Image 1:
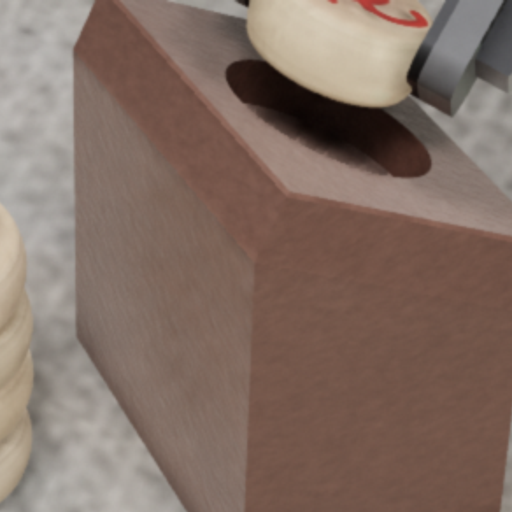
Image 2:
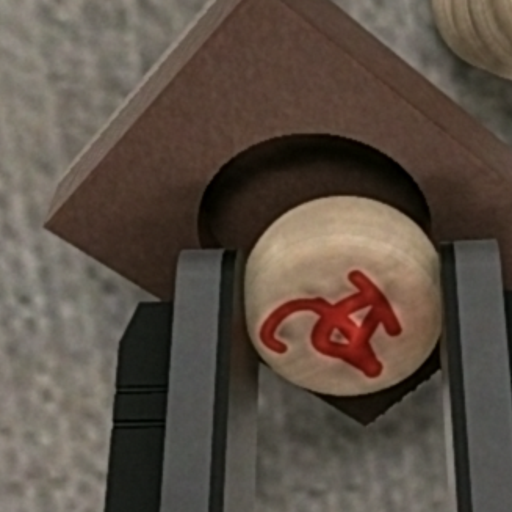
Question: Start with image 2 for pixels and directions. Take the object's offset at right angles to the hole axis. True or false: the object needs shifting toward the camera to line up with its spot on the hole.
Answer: True

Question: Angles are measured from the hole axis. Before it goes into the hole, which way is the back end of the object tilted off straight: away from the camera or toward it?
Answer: The back end is tilted 4.9° toward the camera.

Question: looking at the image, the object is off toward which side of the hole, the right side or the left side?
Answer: the right side
